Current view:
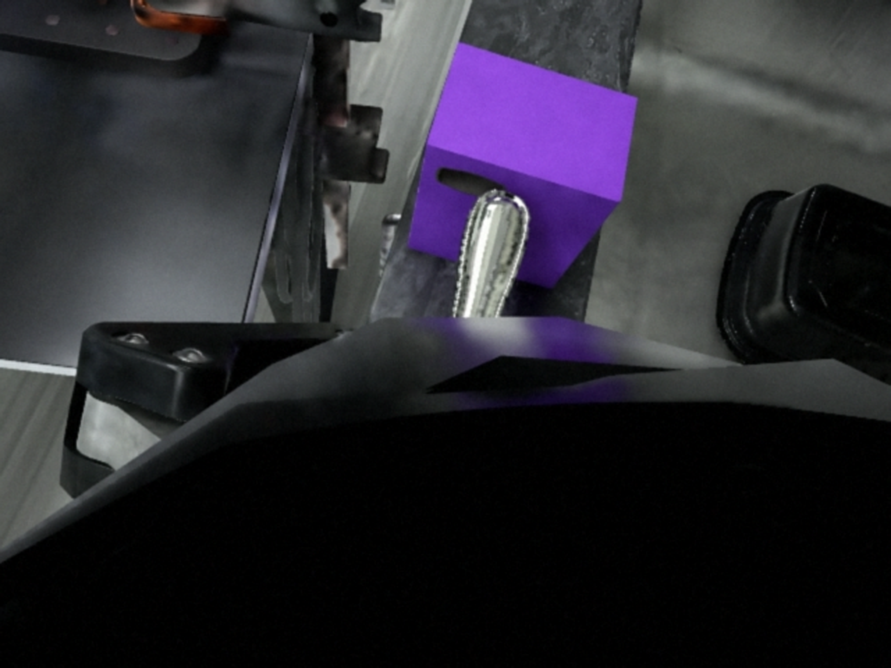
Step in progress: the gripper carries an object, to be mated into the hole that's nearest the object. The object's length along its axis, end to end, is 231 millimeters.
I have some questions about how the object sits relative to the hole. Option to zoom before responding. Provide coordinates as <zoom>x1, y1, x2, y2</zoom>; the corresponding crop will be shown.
<zoom>410, 120, 630, 340</zoom>
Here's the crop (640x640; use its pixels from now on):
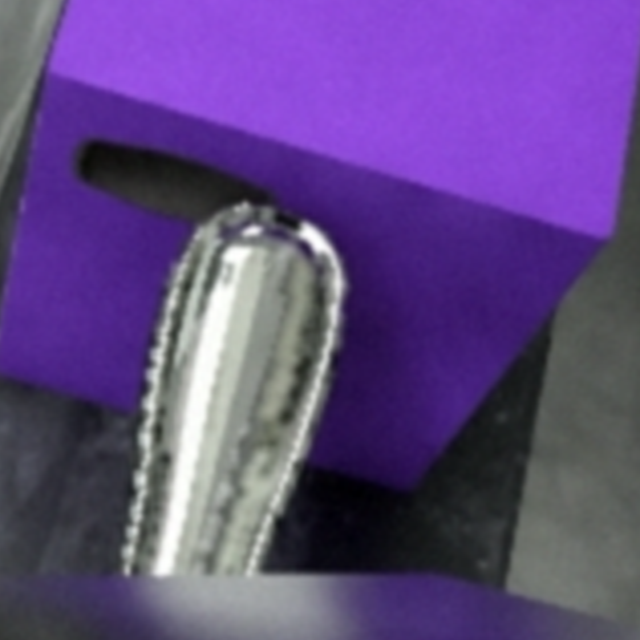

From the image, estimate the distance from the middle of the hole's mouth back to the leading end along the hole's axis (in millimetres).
1.7 mm

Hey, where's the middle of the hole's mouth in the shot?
(174, 186)

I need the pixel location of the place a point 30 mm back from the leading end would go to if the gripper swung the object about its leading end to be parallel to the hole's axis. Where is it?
(220, 449)

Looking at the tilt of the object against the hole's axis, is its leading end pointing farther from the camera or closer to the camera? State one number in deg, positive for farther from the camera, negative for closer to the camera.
-8

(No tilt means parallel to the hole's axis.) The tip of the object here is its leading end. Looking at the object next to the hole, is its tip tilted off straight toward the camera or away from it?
Its tip is tilted off toward the camera.

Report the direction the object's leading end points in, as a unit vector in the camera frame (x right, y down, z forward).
[0.25, -0.94, 0.23]

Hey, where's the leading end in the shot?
(276, 215)

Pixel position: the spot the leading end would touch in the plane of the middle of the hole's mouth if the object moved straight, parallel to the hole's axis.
(280, 203)

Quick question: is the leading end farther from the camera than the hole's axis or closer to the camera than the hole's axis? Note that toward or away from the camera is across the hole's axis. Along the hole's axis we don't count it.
Closer

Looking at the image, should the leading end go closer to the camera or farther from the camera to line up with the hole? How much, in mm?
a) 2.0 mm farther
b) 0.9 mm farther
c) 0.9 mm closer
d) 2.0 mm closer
a

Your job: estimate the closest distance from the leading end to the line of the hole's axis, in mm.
12.1 mm
